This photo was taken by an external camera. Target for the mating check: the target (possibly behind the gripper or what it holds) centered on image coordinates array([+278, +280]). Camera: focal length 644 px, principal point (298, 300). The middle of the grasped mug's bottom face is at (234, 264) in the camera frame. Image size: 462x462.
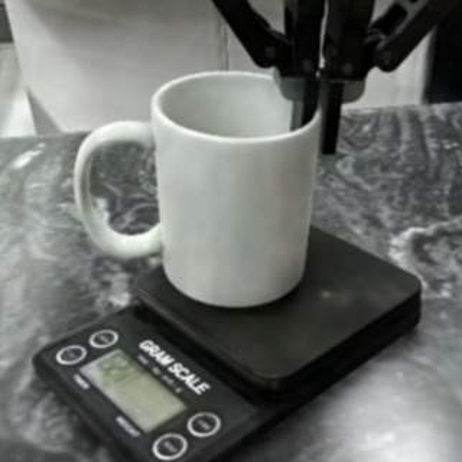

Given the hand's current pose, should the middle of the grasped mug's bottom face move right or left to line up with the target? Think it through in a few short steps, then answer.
Leading end at (234, 264), target at (278, 280)
Gap along the axis ≈ 11.2 mm
Pushed straight on, it lands at (235, 280)
Its miss has a component of 42.8 px left
Scale that way ≈ 1.72 px/mm
Offset = 42.8 / 1.72 = 24.9 mm
Answer: right
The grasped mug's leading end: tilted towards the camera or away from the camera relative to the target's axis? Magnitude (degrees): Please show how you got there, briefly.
If it were straight, the grasped mug would be seen about 58° from end-on
It's seen about 53° from end-on
Its tail end leans 58 - 53 = 5° towards the camera, so its leading end points away from the camera
Answer: 5 degrees away
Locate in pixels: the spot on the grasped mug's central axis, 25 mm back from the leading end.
(235, 227)
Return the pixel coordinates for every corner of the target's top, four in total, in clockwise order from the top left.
(122, 279), (282, 209), (433, 281), (272, 387)
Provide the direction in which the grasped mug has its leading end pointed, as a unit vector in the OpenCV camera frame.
[-0.08, 0.77, 0.64]
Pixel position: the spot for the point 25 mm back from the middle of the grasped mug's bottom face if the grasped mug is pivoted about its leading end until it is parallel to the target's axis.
(232, 225)
